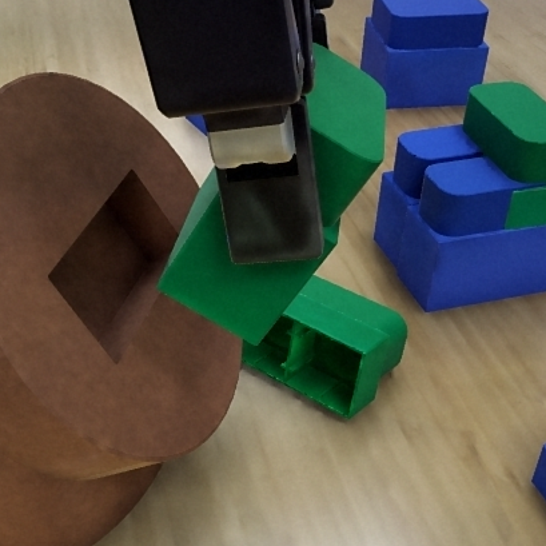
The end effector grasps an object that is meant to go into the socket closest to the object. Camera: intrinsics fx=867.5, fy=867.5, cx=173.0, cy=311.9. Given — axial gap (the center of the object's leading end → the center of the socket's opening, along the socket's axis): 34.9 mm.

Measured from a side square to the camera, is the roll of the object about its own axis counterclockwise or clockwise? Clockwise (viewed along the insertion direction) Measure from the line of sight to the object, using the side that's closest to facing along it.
counterclockwise
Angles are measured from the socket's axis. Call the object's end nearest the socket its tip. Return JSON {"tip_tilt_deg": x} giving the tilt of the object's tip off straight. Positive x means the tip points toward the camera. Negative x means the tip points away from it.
{"tip_tilt_deg": -3}
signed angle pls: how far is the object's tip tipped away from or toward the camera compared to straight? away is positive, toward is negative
+3°
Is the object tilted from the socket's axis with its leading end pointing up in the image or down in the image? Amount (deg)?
28° down
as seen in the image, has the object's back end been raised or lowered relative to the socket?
it's been raised.
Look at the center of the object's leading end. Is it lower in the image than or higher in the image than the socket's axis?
lower
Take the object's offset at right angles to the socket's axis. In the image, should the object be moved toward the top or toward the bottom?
Top
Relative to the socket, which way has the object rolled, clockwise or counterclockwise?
counterclockwise
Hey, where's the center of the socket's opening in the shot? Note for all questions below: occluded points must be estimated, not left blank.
(124, 260)
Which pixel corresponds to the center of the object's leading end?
(225, 259)
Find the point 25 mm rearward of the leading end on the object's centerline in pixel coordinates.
(271, 195)
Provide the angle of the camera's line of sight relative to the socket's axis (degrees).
53
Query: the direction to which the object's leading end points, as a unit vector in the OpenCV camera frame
[-0.46, 0.68, 0.57]
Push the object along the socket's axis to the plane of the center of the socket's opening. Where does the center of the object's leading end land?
(137, 296)
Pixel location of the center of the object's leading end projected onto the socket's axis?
(212, 221)
